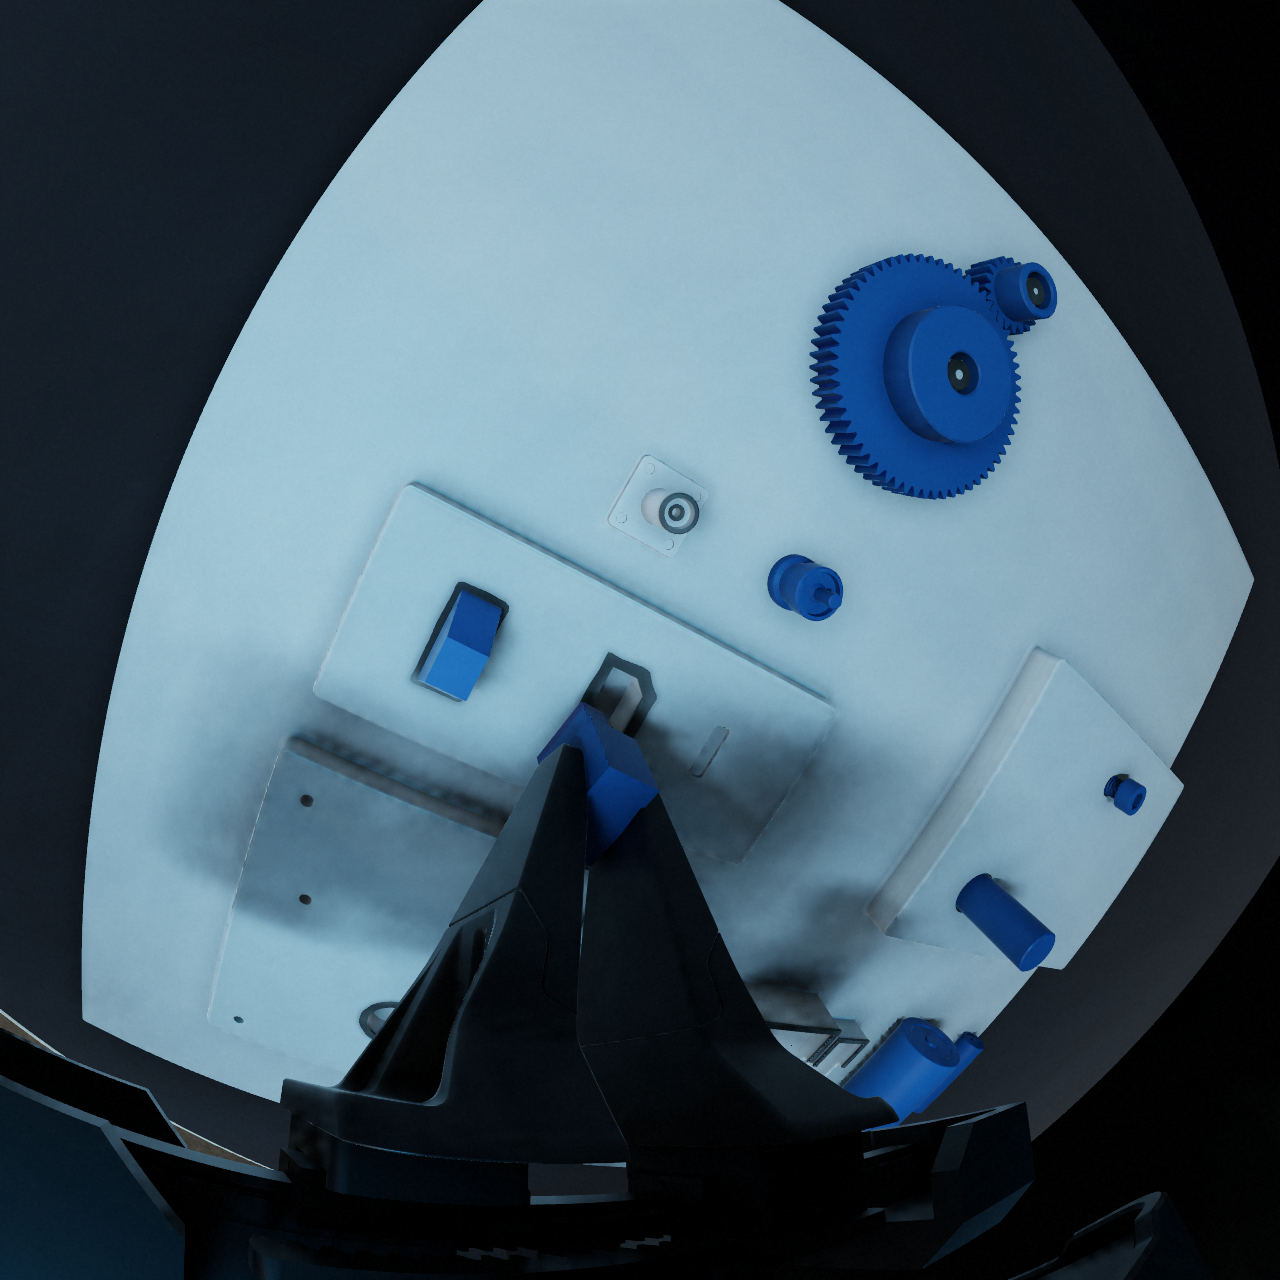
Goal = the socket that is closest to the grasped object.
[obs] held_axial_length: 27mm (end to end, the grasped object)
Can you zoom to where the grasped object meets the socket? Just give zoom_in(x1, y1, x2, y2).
zoom_in(370, 620, 650, 900)
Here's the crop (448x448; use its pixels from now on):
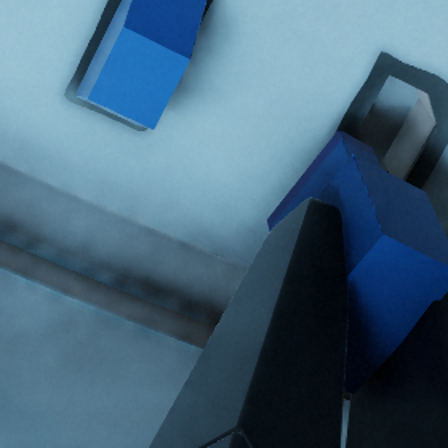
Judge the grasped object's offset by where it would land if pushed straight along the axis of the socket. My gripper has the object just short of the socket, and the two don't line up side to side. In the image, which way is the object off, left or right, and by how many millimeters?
Left, 10.1 mm
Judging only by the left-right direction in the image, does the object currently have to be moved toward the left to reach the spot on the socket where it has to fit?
No
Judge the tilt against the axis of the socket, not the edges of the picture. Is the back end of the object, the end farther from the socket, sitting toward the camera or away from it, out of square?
Away from it
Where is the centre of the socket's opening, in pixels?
(387, 146)
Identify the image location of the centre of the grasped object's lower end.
(325, 187)
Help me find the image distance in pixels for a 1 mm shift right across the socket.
7.1
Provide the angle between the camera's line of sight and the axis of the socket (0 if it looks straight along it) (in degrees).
25.7 deg
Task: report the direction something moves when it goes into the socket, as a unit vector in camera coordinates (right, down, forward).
[-0.24, -0.29, 0.93]
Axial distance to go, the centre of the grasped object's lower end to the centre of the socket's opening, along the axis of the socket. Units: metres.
0.0069 m
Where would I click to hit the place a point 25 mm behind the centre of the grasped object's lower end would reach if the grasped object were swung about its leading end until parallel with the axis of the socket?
(357, 282)
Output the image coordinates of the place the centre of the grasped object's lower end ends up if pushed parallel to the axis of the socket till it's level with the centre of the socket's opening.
(317, 166)
